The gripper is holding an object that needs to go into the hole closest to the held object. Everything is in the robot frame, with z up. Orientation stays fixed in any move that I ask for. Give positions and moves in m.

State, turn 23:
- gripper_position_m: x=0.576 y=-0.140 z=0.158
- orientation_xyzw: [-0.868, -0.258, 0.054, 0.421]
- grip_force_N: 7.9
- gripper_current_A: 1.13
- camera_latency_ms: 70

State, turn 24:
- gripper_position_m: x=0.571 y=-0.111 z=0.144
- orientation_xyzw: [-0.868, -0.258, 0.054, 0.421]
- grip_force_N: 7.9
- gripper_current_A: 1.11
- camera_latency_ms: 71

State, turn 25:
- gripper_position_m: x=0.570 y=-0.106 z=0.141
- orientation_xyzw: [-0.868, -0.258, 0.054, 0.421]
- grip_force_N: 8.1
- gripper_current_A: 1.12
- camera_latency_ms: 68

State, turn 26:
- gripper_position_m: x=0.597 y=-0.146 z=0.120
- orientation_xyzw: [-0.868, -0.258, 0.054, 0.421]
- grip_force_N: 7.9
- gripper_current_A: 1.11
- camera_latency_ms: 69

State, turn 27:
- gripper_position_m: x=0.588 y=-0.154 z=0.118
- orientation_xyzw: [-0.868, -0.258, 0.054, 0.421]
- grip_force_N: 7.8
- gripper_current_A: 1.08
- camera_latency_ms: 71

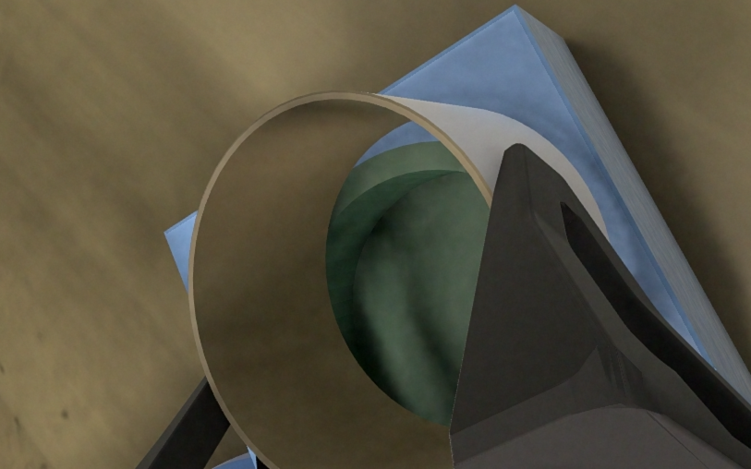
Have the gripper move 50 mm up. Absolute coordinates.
x=0.588 y=-0.154 z=0.168
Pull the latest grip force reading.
7.8 N
